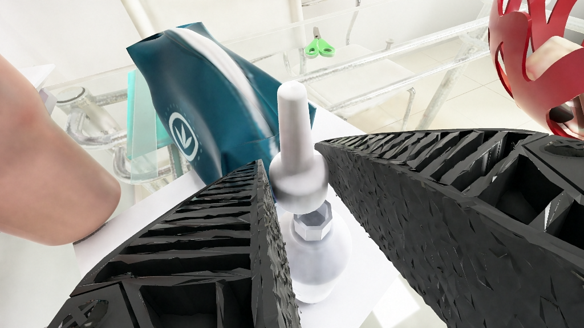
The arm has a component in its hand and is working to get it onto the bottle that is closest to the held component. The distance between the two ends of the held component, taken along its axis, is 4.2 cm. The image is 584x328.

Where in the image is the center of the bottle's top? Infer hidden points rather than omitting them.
[312, 211]
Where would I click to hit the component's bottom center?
[300, 190]
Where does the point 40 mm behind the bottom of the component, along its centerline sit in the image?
[292, 96]
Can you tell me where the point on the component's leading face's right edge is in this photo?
[327, 190]
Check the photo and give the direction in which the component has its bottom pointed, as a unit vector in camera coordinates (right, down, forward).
[0.07, 0.60, 0.80]
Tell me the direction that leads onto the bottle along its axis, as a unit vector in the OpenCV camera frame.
[0.05, 0.60, 0.79]
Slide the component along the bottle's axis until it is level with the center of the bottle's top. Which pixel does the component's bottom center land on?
[300, 197]
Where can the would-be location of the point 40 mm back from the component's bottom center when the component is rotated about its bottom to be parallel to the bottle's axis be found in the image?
[295, 95]
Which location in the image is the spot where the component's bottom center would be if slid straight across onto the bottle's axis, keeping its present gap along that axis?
[312, 204]
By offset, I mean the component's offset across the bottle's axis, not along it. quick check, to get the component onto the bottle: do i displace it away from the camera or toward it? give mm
toward the camera, 6 mm
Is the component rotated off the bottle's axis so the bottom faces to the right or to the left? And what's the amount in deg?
right, 1°
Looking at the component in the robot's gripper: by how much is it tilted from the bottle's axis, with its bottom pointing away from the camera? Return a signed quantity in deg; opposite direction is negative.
0
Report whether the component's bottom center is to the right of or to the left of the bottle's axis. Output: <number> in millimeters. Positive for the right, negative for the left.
-4
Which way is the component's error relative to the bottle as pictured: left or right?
Left
